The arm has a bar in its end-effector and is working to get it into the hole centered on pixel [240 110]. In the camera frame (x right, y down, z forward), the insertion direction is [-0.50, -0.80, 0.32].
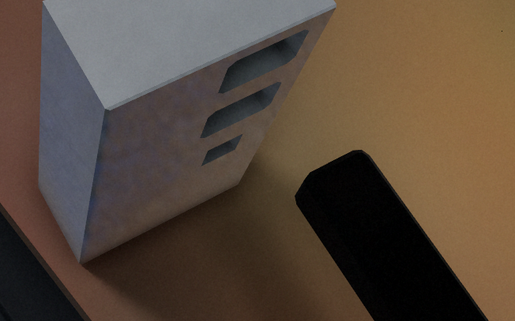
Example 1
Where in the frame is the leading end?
(326, 170)
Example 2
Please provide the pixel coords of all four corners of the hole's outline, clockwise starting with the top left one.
(209, 114), (283, 79), (269, 106), (198, 140)
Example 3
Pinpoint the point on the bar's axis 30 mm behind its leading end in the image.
(412, 294)
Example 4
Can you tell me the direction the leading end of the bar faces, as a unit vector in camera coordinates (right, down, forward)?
[-0.50, -0.78, 0.37]
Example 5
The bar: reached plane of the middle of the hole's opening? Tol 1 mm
no
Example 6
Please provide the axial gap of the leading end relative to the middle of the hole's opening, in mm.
23.1 mm
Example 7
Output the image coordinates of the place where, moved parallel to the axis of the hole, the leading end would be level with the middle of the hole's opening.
(267, 80)
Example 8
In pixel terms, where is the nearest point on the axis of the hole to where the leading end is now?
(295, 197)
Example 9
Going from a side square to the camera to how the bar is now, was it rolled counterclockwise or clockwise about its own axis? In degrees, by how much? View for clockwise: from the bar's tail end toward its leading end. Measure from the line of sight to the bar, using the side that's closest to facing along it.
clockwise, 28 degrees
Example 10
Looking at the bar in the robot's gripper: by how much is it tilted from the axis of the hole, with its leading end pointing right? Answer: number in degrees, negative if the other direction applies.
-1
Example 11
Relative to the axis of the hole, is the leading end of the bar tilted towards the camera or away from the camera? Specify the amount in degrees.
away, 3 degrees
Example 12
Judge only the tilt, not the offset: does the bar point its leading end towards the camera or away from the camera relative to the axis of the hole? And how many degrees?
away, 3 degrees
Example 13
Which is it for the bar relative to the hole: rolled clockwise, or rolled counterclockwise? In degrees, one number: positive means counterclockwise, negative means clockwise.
-2
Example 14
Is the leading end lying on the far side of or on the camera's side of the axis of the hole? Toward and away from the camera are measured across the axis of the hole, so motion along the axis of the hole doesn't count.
camera's side
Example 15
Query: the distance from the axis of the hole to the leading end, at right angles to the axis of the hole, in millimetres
12.0 mm
